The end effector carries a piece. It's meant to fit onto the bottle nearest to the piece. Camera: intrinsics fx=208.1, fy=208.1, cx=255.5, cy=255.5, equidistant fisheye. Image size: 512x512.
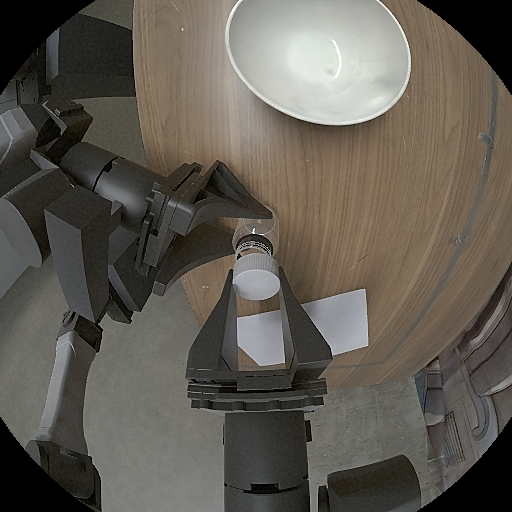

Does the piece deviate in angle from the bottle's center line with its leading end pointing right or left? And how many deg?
Left, 6.7°
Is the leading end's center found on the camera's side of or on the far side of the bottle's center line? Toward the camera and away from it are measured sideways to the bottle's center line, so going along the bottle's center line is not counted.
Camera's side
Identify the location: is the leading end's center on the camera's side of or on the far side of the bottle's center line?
Camera's side
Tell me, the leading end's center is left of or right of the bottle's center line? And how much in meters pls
Right, 0.0034 m
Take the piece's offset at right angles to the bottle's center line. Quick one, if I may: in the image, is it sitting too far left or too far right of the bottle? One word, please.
right
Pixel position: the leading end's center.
[255, 268]
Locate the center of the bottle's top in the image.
[252, 261]
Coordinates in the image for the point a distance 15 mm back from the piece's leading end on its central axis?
[255, 283]
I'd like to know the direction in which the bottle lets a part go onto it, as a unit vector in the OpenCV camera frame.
[0.10, -0.60, 0.79]
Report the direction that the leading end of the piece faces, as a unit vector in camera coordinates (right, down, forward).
[-0.01, -0.68, 0.74]
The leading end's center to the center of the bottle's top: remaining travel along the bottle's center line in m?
0.0173 m
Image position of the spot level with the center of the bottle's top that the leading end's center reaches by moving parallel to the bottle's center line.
[257, 256]
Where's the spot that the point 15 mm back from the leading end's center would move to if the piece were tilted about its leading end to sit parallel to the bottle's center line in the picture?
[253, 281]
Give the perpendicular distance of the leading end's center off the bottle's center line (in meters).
0.0076 m
